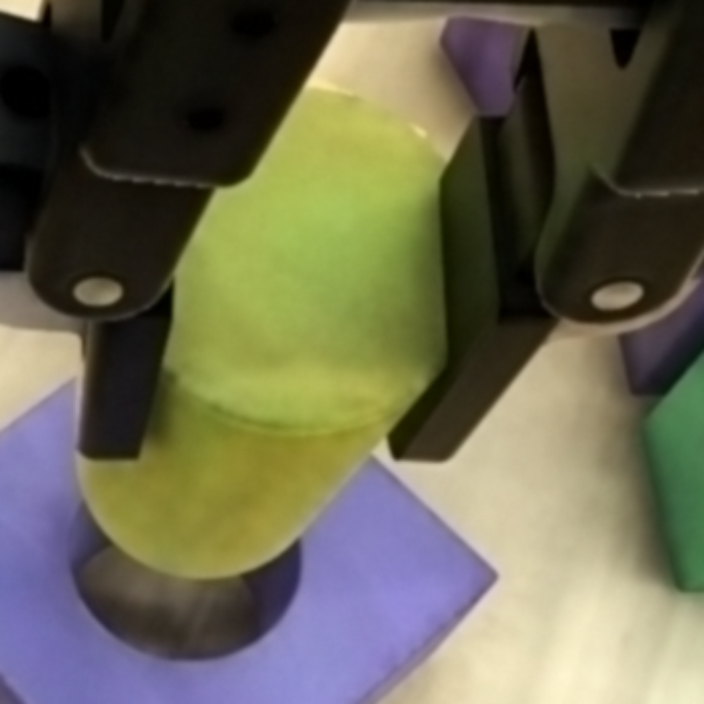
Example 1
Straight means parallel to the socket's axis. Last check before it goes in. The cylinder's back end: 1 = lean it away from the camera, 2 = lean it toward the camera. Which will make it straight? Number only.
1
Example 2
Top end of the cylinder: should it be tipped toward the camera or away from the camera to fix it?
away
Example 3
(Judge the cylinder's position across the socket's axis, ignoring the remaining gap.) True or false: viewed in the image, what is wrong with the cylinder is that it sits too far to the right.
False
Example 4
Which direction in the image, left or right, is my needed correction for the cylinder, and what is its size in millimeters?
Right, 1.9 mm
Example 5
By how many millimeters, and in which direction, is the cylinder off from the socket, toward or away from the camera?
4.3 mm away from the camera
